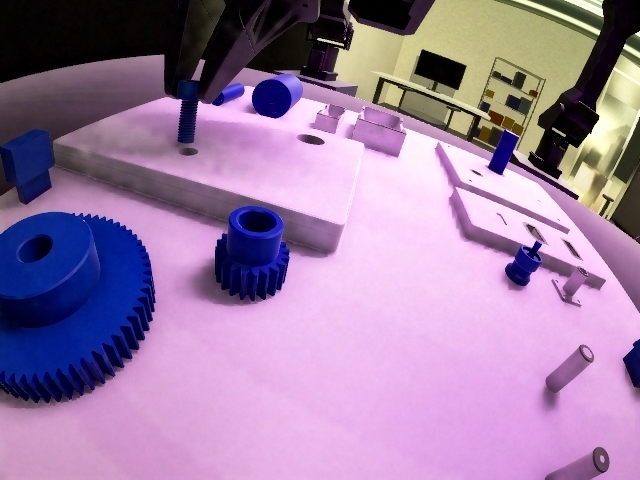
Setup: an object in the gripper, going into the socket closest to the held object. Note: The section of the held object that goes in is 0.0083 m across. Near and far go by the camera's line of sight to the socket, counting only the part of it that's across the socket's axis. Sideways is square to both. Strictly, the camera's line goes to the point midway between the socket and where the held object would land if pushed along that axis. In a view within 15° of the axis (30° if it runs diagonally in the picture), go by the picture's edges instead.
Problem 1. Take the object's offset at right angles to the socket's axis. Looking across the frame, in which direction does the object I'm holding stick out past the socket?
To the left.

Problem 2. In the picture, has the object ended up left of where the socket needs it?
Yes

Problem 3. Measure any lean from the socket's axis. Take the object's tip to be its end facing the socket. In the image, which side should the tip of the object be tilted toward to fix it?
Right

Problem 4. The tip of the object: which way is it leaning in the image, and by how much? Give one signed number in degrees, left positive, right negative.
2°

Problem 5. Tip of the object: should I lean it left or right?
Right.

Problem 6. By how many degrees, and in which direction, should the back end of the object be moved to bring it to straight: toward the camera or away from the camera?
4°, toward the camera

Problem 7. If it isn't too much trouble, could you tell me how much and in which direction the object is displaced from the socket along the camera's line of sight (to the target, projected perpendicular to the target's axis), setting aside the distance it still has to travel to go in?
8 mm away from the camera

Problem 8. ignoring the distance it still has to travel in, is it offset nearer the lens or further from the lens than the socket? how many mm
further from the lens, 8 mm
